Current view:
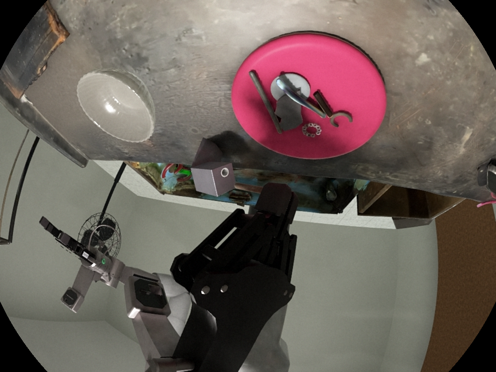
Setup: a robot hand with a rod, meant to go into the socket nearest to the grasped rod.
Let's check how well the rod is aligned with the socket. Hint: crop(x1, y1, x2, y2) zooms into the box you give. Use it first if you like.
crop(190, 130, 290, 230)
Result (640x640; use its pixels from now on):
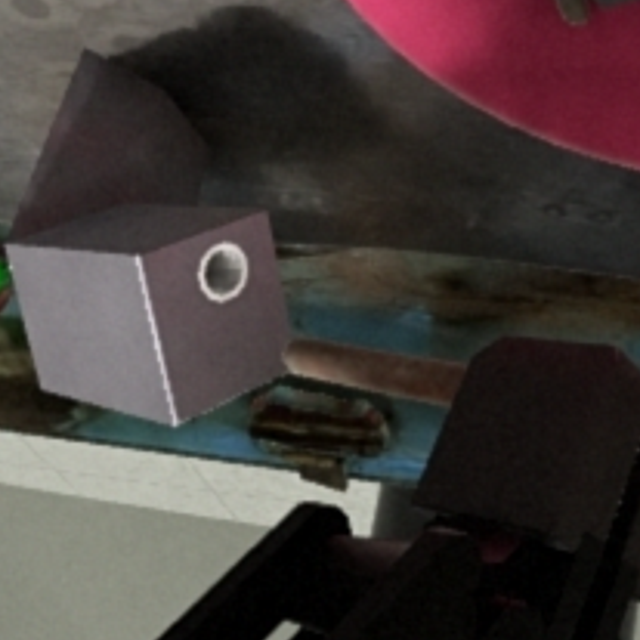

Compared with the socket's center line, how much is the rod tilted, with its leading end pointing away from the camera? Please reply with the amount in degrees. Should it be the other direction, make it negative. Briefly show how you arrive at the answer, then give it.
If it were straight, the rod would be seen about 42° from end-on
It's seen about 41° from end-on
Its rear end leans 42 - 41 = 1° closer to the camera, so its leading end points farther from the camera
Answer: 1

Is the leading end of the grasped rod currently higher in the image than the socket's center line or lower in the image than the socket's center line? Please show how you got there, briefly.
Leading end at (289, 353), socket at (223, 272)
Gap along the axis ≈ 16.8 mm
Pushed straight in, it lands at (210, 339)
Its miss has a component of 68.5 px down in the image
Scale that way ≈ 7.22 px/mm
Offset = 68.5 / 7.22 = 9.5 mm
Answer: lower

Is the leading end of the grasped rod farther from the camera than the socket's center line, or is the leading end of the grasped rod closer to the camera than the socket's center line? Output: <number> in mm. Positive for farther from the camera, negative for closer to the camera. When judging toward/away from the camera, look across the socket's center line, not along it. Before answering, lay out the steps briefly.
Leading end at (289, 353), socket at (223, 272)
Gap along the axis ≈ 16.8 mm
Pushed straight in, it lands at (210, 339)
Its miss has a component of 4.2 px closer to the camera
Scale that way ≈ 5.69 px/mm
Offset = 4.2 / 5.69 = 0.7 mm
Answer: -0.7
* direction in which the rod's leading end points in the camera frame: [-0.70, -0.12, 0.70]
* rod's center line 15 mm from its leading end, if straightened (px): (372, 367)
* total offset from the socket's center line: 9.5 mm
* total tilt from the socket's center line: 0 deg
